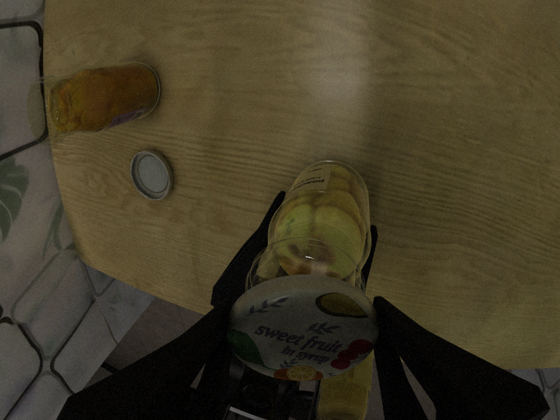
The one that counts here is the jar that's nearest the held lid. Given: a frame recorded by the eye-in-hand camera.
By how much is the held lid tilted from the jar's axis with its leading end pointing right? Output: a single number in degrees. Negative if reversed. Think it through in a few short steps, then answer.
Leading end at x=302, y=329
10 mm back along its center line: x=303, y=349
If it were straight, that would be at x=297, y=349
The difference has a component of 5.3 px right
At about 2.64 px/mm, that's 5.3 / 2.64 = 2.0 mm
Its rear end leans asin(2.0 / 10) = 12° that way, so its leading end points left
=> -12
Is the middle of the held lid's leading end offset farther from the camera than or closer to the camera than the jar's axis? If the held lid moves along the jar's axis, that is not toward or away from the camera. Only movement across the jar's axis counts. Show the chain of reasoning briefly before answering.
Leading end at x=302, y=329, jar at x=301, y=303
Gap along the axis ≈ 15.0 mm
Pushed straight on, it lands at x=309, y=303
Its miss has a component of 1.5 px closer to the camera
Scale that way ≈ 1.53 px/mm
Offset = 1.5 / 1.53 = 1.0 mm
=> closer
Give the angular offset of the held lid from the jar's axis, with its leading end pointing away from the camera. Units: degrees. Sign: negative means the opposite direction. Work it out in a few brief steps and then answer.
If it were straight, the held lid would be seen about 52° from end-on
It's seen about 50° from end-on
Its rear end leans 52 - 50 = 2° closer to the camera, so its leading end points farther from the camera
=> 2
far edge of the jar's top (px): x=292, y=337
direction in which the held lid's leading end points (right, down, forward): [0.05, -0.44, 0.90]
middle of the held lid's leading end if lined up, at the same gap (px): x=294, y=328
